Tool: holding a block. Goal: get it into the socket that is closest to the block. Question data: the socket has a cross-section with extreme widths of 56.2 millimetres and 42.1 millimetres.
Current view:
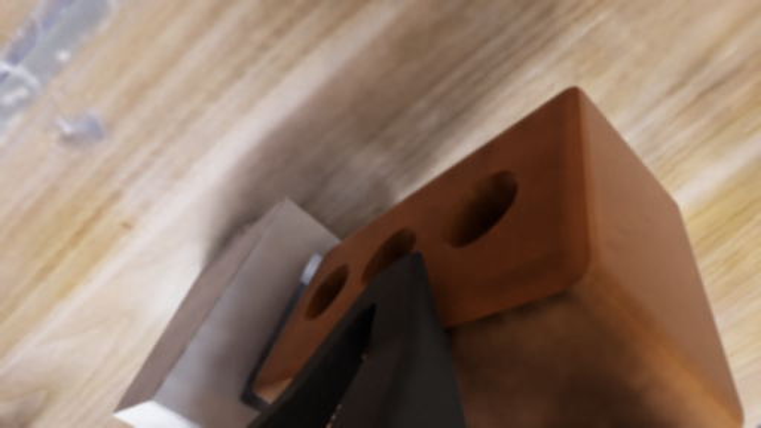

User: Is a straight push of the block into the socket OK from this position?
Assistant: Yes. It's lined up and straight, so guide it straight in.

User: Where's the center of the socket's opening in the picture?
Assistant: [329, 348]

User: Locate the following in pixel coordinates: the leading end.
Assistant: [338, 345]

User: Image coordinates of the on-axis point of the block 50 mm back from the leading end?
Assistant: [444, 305]

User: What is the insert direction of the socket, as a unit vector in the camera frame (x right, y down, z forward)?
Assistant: [-0.64, 0.40, 0.66]

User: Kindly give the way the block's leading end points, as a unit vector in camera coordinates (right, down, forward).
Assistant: [-0.61, 0.42, 0.67]

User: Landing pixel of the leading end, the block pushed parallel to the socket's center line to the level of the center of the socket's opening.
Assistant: [329, 348]

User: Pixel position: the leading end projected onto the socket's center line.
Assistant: [338, 345]

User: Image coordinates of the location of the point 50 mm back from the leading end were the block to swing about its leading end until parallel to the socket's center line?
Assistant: [449, 309]
